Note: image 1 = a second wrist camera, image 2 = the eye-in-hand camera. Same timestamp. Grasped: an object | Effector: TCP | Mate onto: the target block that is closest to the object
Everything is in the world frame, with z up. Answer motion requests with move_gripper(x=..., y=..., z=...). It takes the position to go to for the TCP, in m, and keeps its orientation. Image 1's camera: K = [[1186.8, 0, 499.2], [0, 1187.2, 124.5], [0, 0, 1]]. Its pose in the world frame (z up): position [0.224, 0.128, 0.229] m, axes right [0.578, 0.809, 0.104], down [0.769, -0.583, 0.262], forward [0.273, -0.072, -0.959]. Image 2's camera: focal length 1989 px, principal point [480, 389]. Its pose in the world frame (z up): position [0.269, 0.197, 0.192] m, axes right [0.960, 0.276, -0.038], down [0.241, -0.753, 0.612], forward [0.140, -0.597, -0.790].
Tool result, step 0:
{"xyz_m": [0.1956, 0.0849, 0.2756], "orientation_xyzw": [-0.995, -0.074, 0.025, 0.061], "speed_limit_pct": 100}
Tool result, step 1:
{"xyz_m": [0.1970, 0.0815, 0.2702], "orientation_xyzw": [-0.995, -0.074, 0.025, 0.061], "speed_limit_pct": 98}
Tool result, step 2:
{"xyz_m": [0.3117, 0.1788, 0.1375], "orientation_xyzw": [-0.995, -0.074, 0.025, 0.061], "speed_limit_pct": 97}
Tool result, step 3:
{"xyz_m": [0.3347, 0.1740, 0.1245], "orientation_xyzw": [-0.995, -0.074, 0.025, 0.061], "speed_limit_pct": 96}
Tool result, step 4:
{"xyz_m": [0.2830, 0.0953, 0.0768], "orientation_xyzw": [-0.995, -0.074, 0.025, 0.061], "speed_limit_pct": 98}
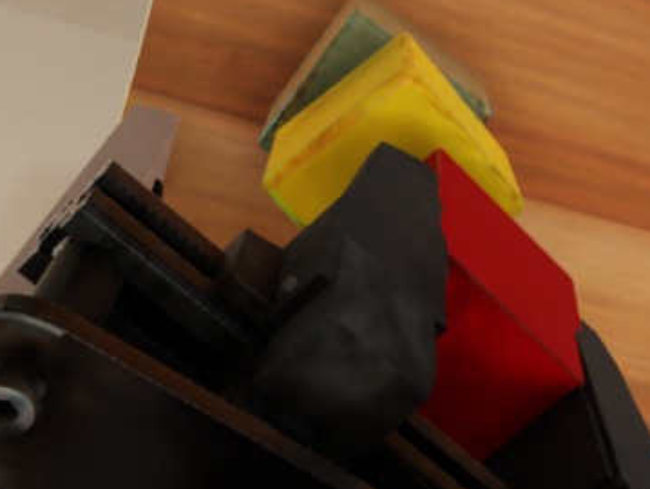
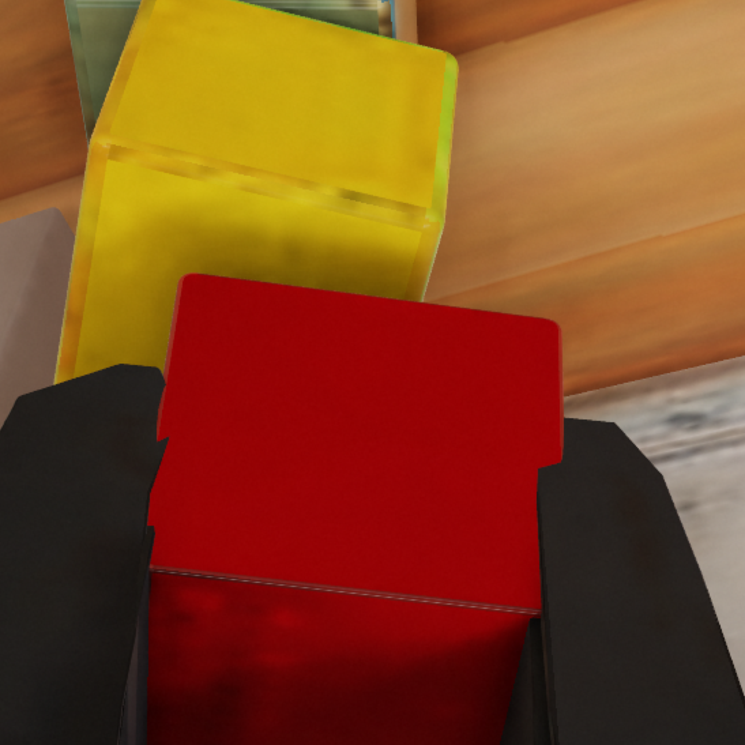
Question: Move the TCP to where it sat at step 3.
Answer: move_gripper(x=0.3347, y=0.1740, z=0.1245)

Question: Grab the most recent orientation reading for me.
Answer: [-0.995, -0.074, 0.025, 0.061]
